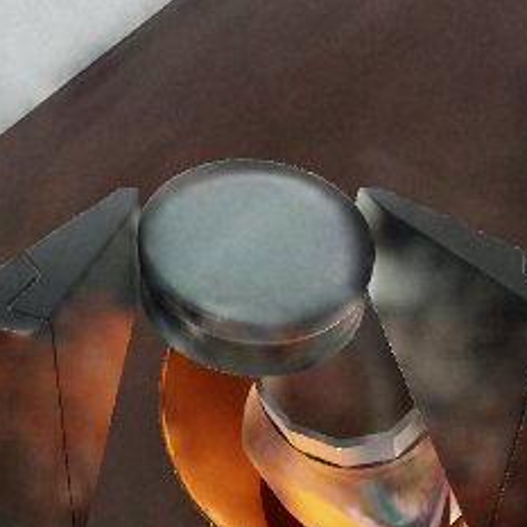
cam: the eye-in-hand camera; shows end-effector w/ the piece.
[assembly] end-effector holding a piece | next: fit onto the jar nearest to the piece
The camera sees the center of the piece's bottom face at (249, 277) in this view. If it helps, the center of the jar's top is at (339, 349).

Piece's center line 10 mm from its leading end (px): (253, 238)
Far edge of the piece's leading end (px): (229, 204)
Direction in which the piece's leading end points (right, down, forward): [-0.01, 0.83, 0.56]
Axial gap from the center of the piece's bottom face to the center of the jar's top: 18 mm
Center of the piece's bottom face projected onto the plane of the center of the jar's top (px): (267, 325)
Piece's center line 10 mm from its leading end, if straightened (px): (238, 245)
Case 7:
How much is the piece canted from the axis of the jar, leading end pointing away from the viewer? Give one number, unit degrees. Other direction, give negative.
-6
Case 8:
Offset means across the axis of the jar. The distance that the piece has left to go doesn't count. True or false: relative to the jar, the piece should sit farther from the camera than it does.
False
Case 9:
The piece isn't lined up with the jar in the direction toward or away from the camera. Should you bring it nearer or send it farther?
Nearer
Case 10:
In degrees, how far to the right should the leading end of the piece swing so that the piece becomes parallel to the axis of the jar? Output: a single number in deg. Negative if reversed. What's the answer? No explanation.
17
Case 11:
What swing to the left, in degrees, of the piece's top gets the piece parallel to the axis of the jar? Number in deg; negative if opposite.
17
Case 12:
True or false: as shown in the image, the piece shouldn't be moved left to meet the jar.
True
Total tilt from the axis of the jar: 18 deg
